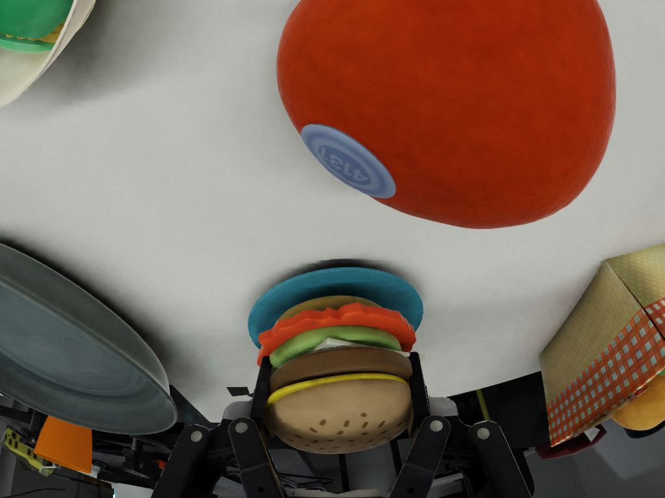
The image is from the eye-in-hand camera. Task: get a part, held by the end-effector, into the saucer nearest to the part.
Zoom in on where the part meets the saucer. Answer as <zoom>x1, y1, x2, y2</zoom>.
<zoom>120, 118, 500, 498</zoom>
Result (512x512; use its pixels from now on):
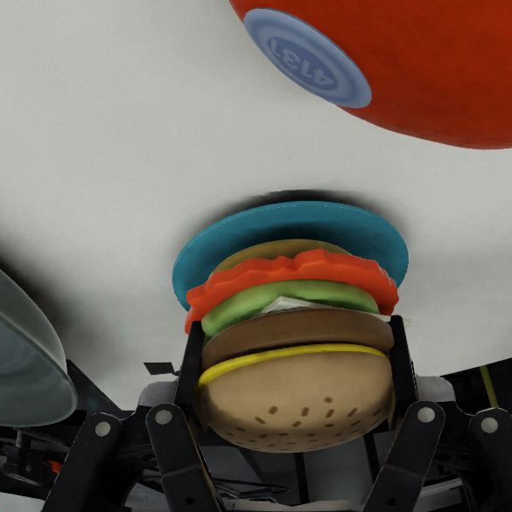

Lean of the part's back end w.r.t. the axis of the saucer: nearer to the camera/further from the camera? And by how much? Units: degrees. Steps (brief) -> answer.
Leading end at [284, 282]
50 mm back along its center line: [299, 402]
If it were straight, that would be at [300, 401]
The difference has a component of 0.6 px further from the camera
At about 0.86 px/mm, that's 0.6 / 0.86 = 0.7 mm
Its back end leans asin(0.7 / 50) = 1° that way, so its leading end points nearer to the camera
Final answer: further, 1°

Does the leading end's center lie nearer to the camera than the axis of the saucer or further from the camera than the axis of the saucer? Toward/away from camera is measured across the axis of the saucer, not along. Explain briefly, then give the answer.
Leading end at [284, 282], saucer at [294, 284]
Gap along the axis ≈ 3.2 mm
Pushed straight in, it lands at [283, 275]
Its miss has a component of 10.6 px nearer to the camera
Scale that way ≈ 1.34 px/mm
Offset = 10.6 / 1.34 = 7.9 mm
Final answer: nearer

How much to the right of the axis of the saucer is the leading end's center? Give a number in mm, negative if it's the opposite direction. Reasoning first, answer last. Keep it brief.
Leading end at [284, 282], saucer at [294, 284]
Gap along the axis ≈ 3.2 mm
Pushed straight in, it lands at [283, 275]
Its miss has a component of 9.6 px to the left
Scale that way ≈ 2.46 px/mm
Offset = 9.6 / 2.46 = 3.9 mm
Final answer: -3.9

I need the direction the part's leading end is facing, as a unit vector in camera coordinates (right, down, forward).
[-0.10, -0.69, 0.72]

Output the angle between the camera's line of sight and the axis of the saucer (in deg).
57°

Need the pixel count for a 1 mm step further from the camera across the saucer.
1.3
